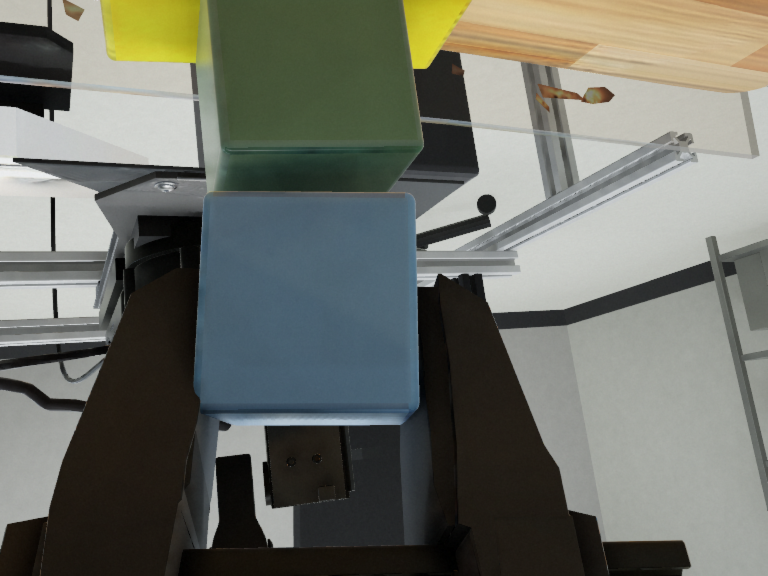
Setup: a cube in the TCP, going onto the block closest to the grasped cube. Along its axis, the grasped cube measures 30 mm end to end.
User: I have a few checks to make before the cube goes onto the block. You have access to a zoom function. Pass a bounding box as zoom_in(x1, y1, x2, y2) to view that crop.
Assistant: zoom_in(50, 30, 510, 490)
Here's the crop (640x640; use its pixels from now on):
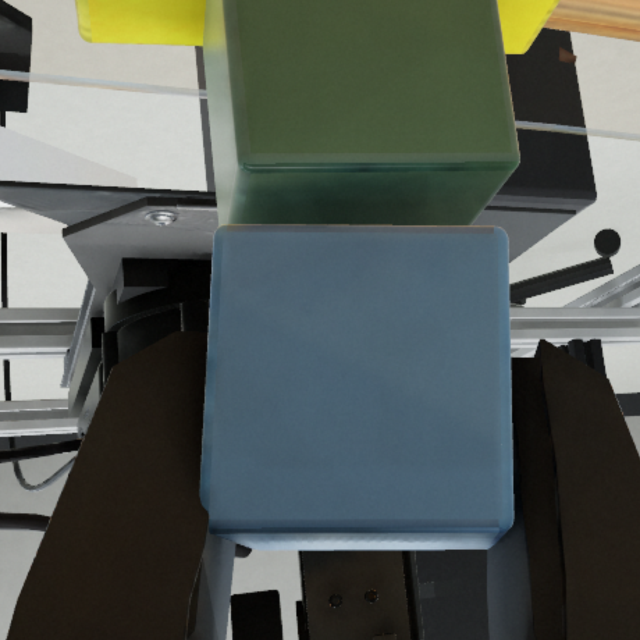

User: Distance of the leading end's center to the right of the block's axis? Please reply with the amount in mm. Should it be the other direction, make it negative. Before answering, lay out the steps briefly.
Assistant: Leading end at [369, 268], block at [361, 219]
Gap along the axis ≈ 5.8 mm
Pushed straight on, it lands at [363, 219]
Its miss has a component of 2.0 px to the right
Scale that way ≈ 8.94 px/mm
Offset = 2.0 / 8.94 = 0.2 mm
Answer: 0.2

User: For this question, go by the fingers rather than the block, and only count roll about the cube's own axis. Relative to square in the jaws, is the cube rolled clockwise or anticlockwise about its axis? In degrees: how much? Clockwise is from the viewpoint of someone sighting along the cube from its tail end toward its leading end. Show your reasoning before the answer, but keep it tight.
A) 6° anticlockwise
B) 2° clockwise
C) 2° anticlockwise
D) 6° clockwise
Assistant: Across its leading end, its midline runs from [237, 267] to [499, 269]
Square in the fingers, that would run from [235, 263] to [498, 273]
So it's rolled about 6° anticlockwise
Answer: A

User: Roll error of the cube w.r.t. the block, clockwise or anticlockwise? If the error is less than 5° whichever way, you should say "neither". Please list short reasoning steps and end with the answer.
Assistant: Across its leading end, its midline runs from [237, 267] to [499, 269]
Matched to the block, that would run from [235, 257] to [493, 279]
So it's rolled about 14° anticlockwise
Answer: Anticlockwise

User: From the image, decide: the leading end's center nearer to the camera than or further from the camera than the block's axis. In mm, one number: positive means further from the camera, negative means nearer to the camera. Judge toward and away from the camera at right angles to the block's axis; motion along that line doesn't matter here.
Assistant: -0.1

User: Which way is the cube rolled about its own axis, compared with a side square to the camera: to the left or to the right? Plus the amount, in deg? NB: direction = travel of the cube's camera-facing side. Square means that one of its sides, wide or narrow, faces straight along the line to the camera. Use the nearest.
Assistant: Left, 4°

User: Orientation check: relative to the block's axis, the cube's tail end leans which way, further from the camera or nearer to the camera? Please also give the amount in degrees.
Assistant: Nearer, 1°

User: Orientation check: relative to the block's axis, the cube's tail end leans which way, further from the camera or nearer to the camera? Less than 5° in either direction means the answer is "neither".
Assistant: neither

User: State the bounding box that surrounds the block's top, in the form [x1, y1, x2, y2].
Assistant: [220, 165, 527, 266]

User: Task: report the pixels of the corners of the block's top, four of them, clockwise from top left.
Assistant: [237, 167], [527, 165], [451, 257], [220, 266]

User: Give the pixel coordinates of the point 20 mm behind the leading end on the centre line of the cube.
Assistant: [365, 447]

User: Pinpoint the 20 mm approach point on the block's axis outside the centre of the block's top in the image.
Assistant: [381, 393]

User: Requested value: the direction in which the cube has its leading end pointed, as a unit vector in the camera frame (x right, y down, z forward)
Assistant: [0.00, -0.97, 0.24]
